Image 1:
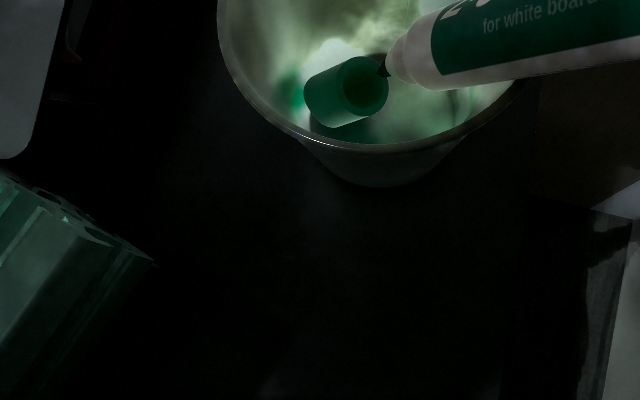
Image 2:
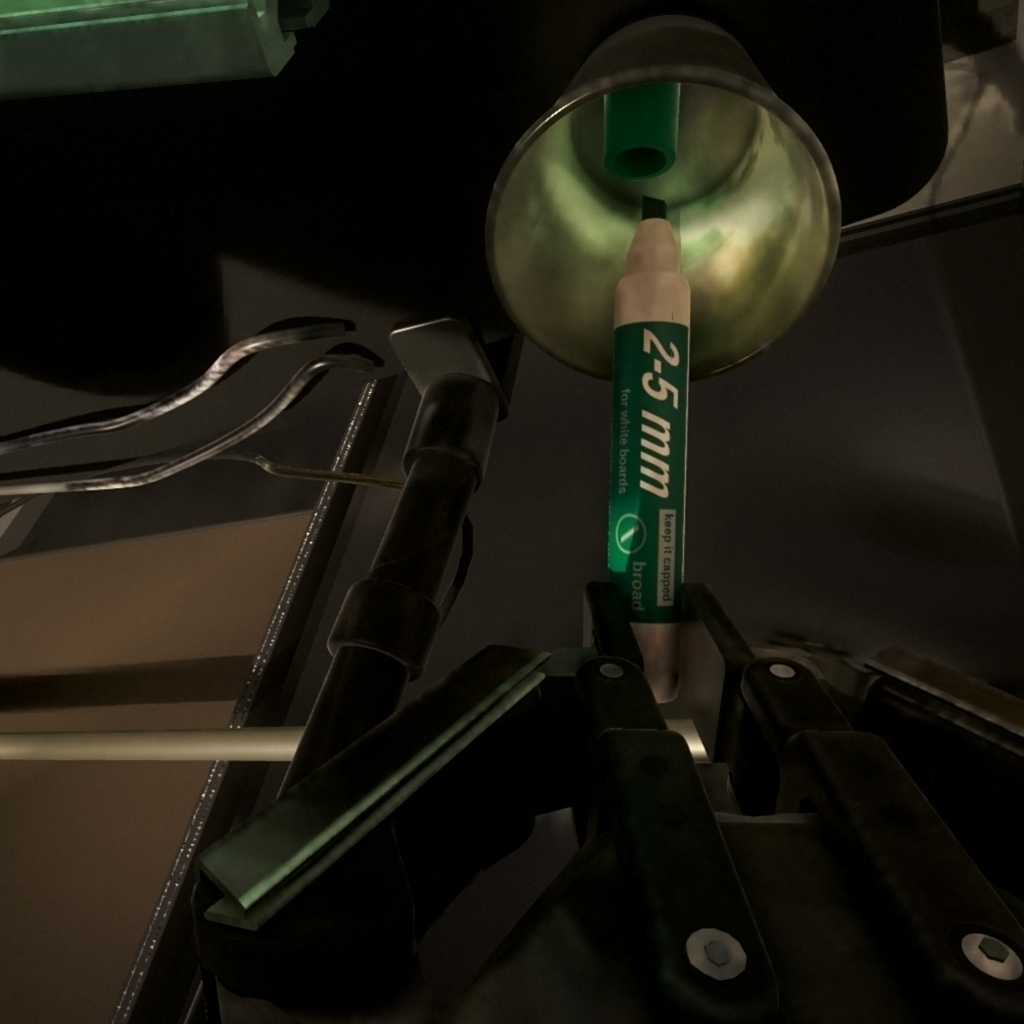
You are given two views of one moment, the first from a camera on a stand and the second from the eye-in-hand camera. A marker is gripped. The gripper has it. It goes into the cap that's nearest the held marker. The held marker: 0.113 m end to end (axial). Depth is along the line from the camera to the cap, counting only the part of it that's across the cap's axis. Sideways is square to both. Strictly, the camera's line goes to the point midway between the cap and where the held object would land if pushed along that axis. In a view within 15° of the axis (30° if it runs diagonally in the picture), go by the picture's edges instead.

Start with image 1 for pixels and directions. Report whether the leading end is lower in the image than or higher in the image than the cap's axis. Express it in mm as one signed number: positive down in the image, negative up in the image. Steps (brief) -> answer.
Leading end at (381, 69), cap at (363, 86)
Gap along the axis ≈ 8.7 mm
Pushed straight in, it lands at (366, 75)
Its miss has a component of 9.1 px up in the image
Scale that way ≈ 3.72 px/mm
Offset = 9.1 / 3.72 = 2.4 mm
=> -2.4

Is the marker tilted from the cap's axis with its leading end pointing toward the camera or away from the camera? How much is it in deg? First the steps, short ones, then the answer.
If it were straight, the marker would be seen about 32° from end-on
It's seen about 33° from end-on
Its back end leans 33 - 32 = 1° away from the camera, so its leading end points toward the camera
=> toward, 1°

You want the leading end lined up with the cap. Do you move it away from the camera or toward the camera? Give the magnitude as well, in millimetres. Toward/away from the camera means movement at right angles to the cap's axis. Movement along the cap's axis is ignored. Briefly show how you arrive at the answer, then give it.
Image 1: leading end at (381, 69), cap at (363, 86)
Image 2: leading end at (652, 196), cap at (639, 162)
Let g be the gap along the axis, d the offset away from image 1's camera, and s the offset downward in image 1
s ≈ -2.4 mm
In image 1 it looks 5.8 mm out along the axis: 0.49 g + 0.87 d + 0.02 s = 5.8
In image 2 it looks 7.0 mm out along the axis: 0.87 g + 0.26 d + 0.42 s = 7.0
Solving: g = 8.7 mm, d = 1.8 mm
=> toward, 1.8 mm
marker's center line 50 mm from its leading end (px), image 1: (541, 27)
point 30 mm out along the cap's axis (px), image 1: (427, 63)
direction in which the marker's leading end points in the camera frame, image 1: [-0.42, -0.09, 0.90]
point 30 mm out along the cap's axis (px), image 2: (638, 289)
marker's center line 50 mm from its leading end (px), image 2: (646, 416)
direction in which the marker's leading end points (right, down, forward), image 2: [0.03, -1.00, 0.01]
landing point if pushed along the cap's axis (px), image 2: (652, 159)

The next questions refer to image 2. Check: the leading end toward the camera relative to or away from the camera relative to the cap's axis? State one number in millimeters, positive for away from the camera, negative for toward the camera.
-1.1
